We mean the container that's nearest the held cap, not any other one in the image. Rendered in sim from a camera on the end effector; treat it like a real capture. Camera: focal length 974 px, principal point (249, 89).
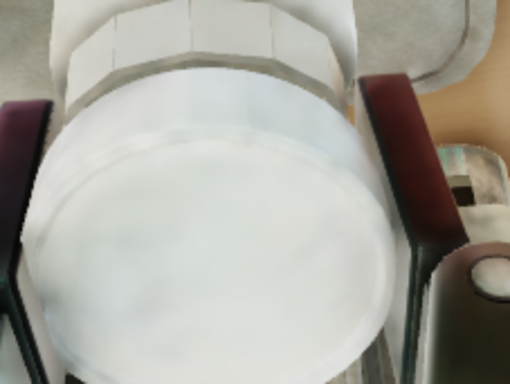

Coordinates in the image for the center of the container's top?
(205, 139)

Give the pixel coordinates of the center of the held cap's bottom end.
(209, 217)

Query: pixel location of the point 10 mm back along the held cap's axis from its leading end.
(211, 274)

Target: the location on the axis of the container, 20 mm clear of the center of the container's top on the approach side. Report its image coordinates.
(209, 287)

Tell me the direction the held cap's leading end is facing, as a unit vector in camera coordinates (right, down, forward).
[-0.05, -0.51, 0.86]

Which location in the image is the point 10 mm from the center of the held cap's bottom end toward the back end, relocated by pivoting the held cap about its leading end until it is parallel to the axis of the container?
(212, 296)

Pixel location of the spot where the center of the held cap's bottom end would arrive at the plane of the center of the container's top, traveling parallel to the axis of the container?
(207, 141)

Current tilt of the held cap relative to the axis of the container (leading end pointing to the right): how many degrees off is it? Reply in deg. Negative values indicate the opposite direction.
0.3

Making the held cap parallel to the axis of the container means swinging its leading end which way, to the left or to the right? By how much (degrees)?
Left, 0.3°

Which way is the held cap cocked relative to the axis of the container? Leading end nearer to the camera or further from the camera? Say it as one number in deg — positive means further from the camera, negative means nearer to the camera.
23.5

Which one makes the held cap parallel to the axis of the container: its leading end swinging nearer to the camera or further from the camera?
Nearer
